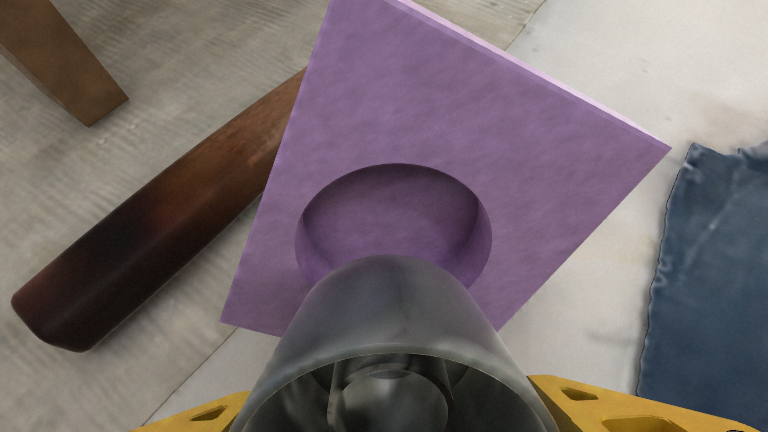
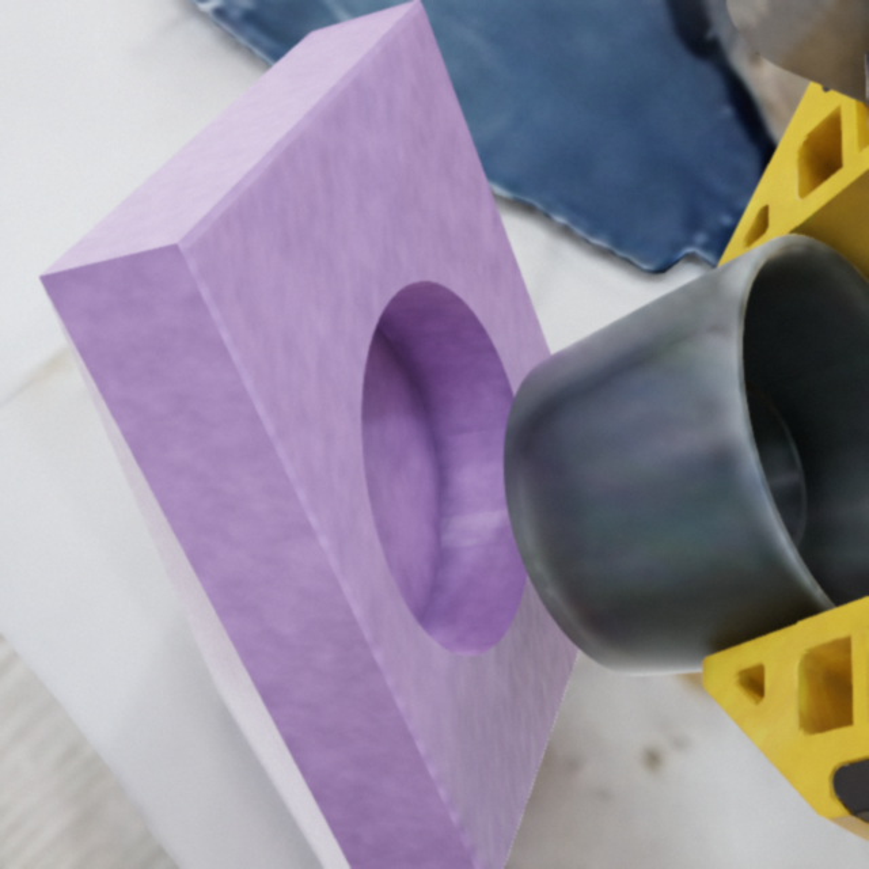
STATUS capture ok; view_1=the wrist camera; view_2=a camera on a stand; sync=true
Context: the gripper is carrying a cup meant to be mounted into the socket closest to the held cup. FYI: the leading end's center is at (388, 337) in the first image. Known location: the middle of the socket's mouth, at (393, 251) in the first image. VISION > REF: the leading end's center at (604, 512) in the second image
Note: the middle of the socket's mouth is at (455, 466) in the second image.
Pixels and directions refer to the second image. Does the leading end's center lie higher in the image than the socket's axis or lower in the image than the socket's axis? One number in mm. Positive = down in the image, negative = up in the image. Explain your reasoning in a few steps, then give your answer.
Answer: Leading end at (604, 512), socket at (455, 466)
Gap along the axis ≈ 18.9 mm
Pushed straight in, it lands at (494, 525)
Its miss has a component of 64.0 px down in the image
Scale that way ≈ 6.35 px/mm
Offset = 64.0 / 6.35 = 10.1 mm
Answer: 10.1

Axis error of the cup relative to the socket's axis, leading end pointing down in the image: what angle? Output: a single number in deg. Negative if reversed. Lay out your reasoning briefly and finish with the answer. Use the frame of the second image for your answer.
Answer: Leading end at (604, 512)
30 mm back along its center line: (772, 463)
If it were straight, that would be at (796, 487)
The difference has a component of 27.9 px up in the image
At about 6.93 px/mm, that's 27.9 / 6.93 = 4.0 mm
Its rear end leans asin(4.0 / 30) = 8° that way, so its leading end points down in the image
Answer: 8

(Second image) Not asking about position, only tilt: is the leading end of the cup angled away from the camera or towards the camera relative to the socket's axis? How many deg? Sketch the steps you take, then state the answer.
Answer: If it were straight, the cup would be seen about 70° from end-on
It's seen about 56° from end-on
Its rear end leans 70 - 56 = 14° towards the camera, so its leading end points away from the camera
Answer: 14° away

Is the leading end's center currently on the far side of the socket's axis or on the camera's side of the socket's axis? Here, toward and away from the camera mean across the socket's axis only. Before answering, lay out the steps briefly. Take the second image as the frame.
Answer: The second image: leading end at (604, 512), socket at (455, 466)
The first image: leading end at (388, 337), socket at (393, 251)
Let g be the gap along the axis, d the offset away from the second image's camera, and s the offset downward in the second image
s ≈ 10.1 mm
In the second image it looks 21.9 mm out along the axis: 0.9 g + 0.43 d - 0.01 s = 21.9
In the first image it looks -3.5 mm across the axis (right is positive): 0.47 d - 0.88 s = -3.5
Solving: g = 19.0 mm, d = 11.5 mm
Answer: far side

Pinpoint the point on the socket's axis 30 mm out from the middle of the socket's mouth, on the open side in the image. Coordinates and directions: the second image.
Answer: (639, 439)

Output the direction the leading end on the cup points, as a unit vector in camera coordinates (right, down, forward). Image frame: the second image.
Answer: [-0.72, 0.26, 0.64]

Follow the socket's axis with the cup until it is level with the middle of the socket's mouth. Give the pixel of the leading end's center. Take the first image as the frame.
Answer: (385, 288)

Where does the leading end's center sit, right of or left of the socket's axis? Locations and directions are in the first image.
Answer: left

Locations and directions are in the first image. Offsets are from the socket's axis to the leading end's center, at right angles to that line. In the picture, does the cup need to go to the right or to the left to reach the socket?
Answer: It needs to go to the right.
